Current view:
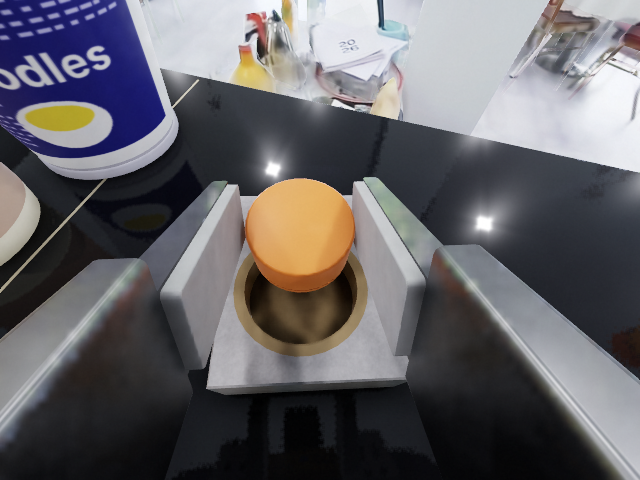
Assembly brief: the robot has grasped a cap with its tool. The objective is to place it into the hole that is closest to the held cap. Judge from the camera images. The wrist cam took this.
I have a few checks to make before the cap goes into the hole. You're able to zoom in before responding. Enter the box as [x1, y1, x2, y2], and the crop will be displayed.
[120, 160, 420, 460]
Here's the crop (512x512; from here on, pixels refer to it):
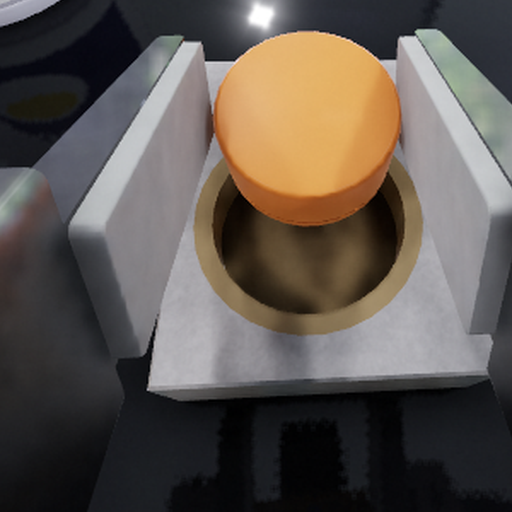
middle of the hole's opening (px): [309, 214]
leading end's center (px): [309, 146]
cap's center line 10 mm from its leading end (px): [309, 126]
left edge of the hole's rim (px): [212, 217]
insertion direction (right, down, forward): [-0.05, 0.53, 0.85]
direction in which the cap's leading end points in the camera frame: [-0.05, 0.40, 0.92]
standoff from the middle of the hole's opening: 4.6 mm
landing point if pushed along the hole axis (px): [309, 158]
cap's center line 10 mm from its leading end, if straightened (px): [309, 119]
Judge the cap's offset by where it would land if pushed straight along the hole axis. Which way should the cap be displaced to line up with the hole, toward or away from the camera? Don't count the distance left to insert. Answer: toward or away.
toward
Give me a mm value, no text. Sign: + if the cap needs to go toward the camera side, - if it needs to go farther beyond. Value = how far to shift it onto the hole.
12.7
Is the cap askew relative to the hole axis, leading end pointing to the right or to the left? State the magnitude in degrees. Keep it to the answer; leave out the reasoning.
0 degrees
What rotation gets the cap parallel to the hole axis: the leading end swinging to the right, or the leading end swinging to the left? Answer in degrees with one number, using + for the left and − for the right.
0
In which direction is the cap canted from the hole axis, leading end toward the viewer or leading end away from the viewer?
away
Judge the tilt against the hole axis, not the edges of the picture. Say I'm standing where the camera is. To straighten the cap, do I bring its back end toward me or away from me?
Away
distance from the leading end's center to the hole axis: 12.7 mm
